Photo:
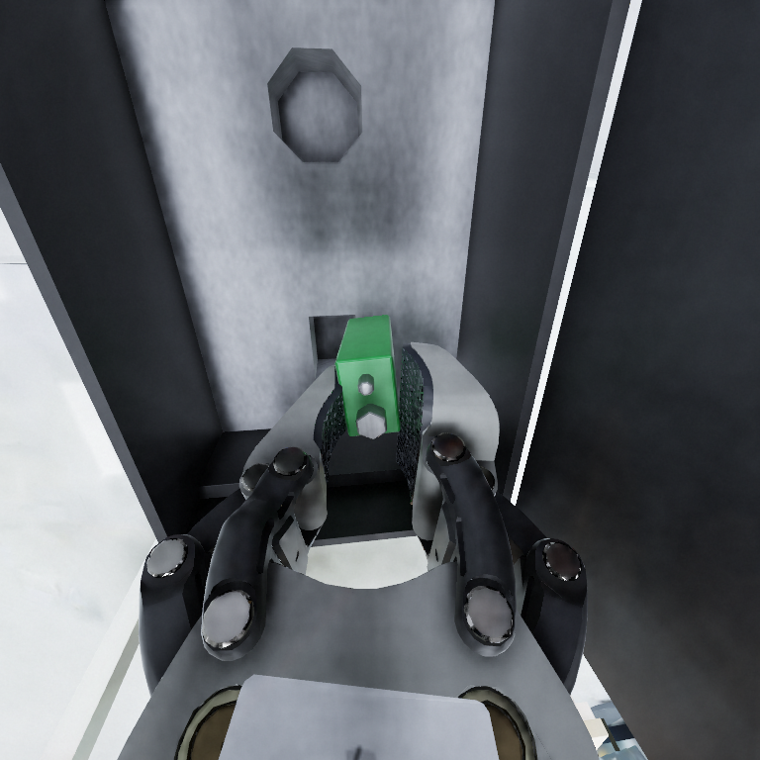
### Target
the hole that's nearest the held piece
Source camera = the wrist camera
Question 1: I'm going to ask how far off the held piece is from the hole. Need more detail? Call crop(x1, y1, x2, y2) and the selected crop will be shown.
crop(290, 280, 480, 470)
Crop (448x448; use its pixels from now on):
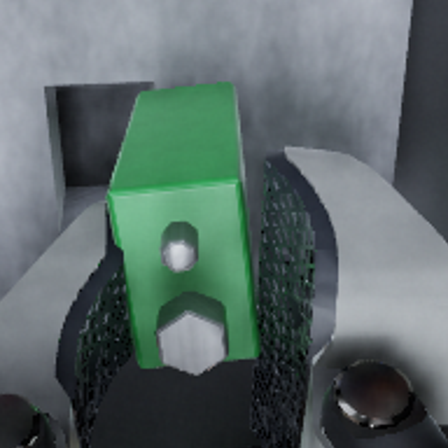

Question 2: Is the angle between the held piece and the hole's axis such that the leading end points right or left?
right

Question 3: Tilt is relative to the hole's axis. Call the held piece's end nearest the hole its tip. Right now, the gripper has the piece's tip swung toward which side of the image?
Right

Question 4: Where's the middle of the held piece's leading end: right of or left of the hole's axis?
right

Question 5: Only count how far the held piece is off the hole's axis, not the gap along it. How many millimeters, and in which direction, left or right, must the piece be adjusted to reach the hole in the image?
17.8 mm, left

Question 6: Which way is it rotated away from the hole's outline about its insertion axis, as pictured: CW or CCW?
CCW

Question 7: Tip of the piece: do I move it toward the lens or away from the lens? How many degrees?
Toward the lens, 2°

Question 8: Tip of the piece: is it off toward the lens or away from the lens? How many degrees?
Away from the lens, 2°

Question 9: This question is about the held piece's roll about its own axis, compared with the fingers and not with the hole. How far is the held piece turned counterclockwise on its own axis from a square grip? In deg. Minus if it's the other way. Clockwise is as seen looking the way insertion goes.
7
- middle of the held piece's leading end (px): (195, 158)
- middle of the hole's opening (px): (105, 161)
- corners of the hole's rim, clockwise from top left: (42, 85), (155, 80), (161, 229), (59, 236)
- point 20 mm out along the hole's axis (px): (105, 204)
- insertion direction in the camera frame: [-0.11, -0.47, 0.88]
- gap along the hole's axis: 2.8 mm
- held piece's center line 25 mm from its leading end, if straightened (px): (209, 213)
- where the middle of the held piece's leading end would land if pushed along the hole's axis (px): (193, 152)
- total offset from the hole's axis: 17.8 mm
